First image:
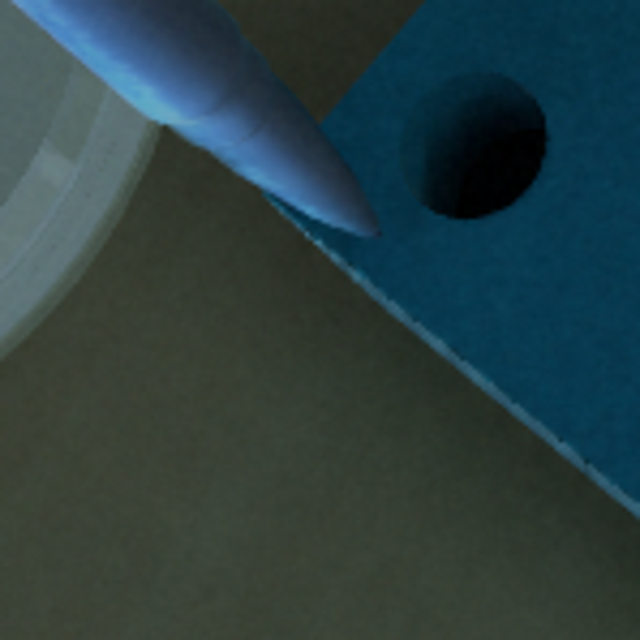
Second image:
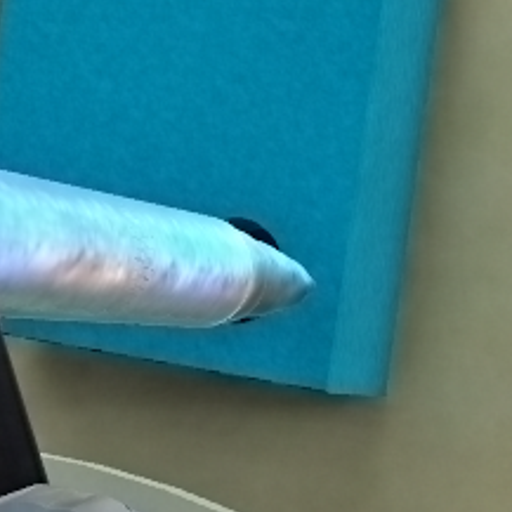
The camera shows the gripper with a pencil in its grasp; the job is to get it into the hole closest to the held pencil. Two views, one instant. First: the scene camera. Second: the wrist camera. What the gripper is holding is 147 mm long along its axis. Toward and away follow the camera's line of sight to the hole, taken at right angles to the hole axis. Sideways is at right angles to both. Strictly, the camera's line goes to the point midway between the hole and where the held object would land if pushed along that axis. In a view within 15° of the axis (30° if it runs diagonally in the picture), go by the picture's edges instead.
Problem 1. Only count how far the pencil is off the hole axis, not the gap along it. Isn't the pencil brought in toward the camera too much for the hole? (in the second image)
Yes
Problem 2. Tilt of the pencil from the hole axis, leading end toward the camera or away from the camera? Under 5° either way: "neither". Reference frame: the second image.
neither
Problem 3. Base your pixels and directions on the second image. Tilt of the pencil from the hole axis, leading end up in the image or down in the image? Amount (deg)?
Up, 1°
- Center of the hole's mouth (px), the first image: (473, 145)
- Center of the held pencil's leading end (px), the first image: (376, 233)
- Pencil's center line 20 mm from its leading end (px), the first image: (256, 124)
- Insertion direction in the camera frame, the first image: [0.38, 0.37, 0.85]
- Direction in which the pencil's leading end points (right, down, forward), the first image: [0.40, 0.37, 0.84]
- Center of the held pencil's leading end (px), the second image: (311, 287)
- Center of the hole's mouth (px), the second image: (232, 270)
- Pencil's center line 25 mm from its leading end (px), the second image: (226, 272)
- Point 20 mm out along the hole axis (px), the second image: (158, 253)
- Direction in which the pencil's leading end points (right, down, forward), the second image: [0.43, 0.14, 0.89]
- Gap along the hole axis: 1.3 mm
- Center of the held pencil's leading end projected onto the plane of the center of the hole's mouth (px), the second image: (315, 288)
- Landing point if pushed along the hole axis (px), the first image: (383, 240)
